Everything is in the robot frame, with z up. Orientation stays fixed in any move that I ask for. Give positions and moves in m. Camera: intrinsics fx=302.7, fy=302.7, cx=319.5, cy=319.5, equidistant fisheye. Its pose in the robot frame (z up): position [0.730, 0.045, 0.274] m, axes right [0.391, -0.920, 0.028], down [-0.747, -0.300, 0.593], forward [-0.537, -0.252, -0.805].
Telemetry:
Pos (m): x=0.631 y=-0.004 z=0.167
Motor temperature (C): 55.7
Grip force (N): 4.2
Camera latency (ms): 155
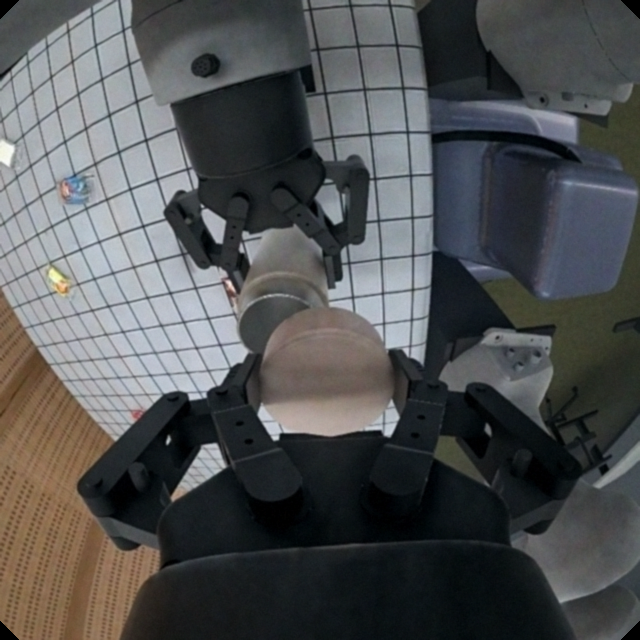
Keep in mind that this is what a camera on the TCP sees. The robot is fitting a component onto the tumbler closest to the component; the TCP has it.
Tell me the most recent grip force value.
4.2 N

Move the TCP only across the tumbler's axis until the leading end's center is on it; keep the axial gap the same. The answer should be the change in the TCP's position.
x=-0.016 y=0.022 z=0.000

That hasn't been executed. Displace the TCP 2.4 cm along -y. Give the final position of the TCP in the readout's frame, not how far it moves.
x=0.631 y=-0.028 z=0.167
